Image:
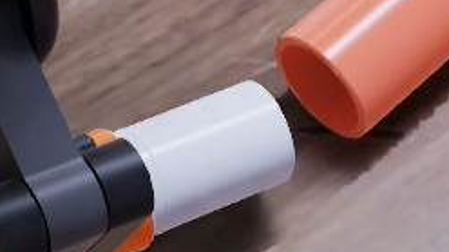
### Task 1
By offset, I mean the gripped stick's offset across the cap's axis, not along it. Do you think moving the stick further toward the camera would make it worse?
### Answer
Yes
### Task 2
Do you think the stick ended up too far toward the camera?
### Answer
Yes
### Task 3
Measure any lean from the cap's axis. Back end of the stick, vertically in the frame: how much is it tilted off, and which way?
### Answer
17°, up
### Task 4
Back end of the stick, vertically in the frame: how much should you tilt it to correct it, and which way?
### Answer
17°, down
